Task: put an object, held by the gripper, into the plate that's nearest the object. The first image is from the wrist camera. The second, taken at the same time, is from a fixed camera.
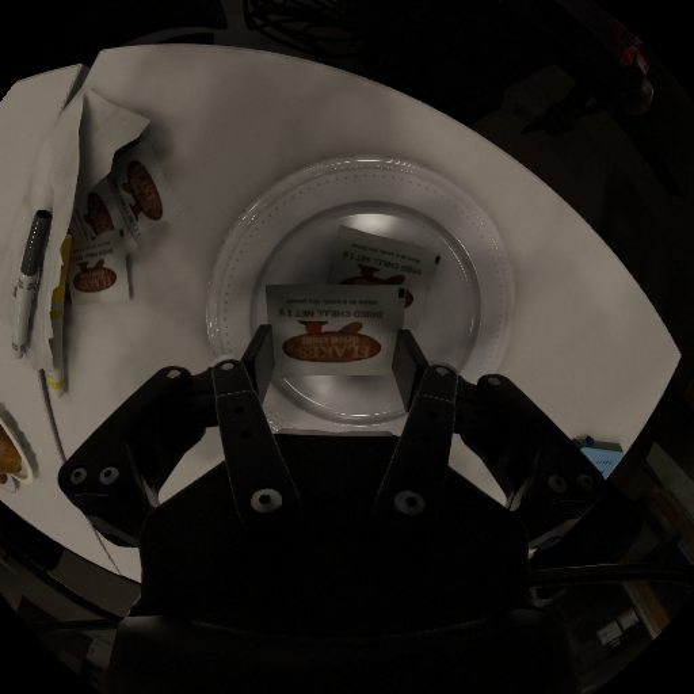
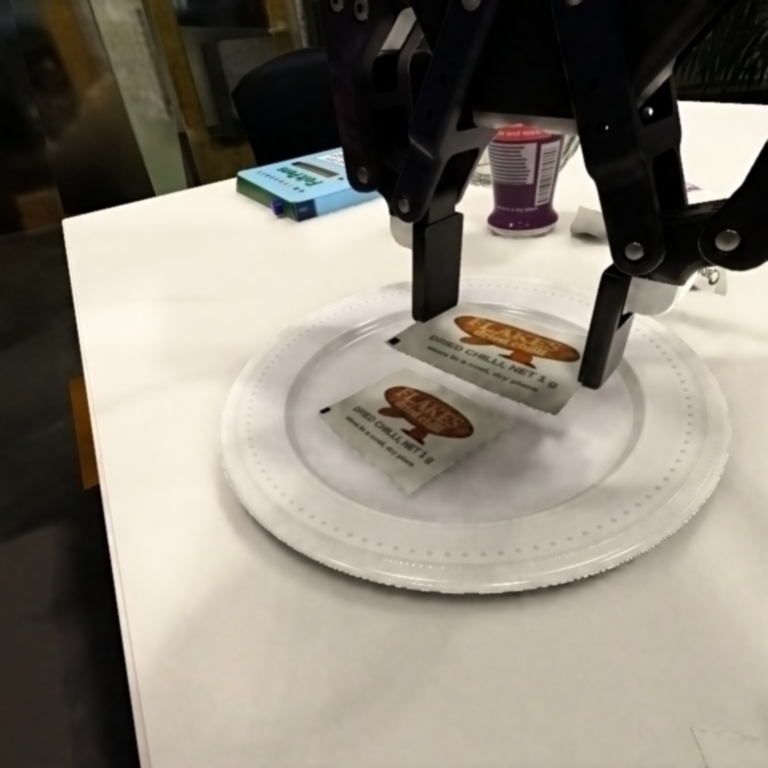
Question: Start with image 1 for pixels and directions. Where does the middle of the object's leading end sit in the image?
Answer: [334, 332]

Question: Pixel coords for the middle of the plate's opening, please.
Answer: [374, 330]

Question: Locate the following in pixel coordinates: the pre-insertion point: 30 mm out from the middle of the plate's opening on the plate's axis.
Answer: [386, 352]

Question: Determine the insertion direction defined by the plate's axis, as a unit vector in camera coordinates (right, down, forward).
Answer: [-0.10, -0.39, 0.91]

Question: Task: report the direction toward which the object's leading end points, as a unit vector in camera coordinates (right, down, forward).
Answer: [-0.04, -0.46, 0.89]

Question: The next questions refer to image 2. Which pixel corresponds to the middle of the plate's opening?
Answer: [454, 372]

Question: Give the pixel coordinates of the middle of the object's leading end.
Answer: [498, 350]

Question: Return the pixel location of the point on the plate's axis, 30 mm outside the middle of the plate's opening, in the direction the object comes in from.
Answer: [451, 306]

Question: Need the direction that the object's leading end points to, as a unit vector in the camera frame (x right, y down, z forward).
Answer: [0.03, 0.82, 0.57]

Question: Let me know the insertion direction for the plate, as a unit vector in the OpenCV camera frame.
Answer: [0.11, 0.80, 0.59]

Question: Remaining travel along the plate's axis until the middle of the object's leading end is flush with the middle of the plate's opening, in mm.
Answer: 22 mm

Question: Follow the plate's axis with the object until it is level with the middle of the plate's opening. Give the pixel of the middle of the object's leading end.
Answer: [497, 400]

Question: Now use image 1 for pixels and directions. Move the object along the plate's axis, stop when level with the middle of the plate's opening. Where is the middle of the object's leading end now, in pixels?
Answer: [332, 318]

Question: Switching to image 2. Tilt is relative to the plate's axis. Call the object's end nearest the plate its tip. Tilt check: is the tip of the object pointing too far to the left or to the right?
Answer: left

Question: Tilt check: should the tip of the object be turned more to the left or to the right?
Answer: right

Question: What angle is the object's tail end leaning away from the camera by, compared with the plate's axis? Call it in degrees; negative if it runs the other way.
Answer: +2

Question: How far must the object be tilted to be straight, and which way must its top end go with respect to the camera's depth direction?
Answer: 2 degrees, top end toward the camera

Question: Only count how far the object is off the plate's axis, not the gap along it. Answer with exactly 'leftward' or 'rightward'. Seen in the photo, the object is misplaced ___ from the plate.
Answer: rightward

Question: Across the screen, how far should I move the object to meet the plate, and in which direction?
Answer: 16 mm to the left

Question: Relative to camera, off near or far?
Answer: Near
